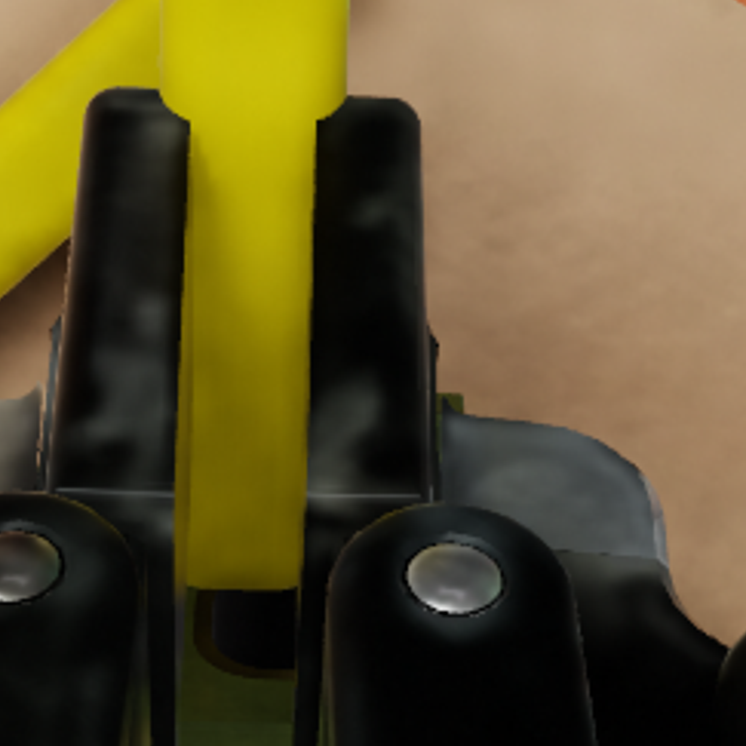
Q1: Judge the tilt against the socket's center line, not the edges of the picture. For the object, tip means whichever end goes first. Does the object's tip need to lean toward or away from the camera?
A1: It needs to lean away from the camera.
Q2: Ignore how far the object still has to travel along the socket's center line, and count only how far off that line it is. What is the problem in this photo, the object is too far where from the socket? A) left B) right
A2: A
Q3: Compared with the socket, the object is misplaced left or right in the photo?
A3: Left
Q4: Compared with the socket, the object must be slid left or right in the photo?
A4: Right
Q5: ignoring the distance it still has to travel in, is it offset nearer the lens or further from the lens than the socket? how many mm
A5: further from the lens, 4.1 mm
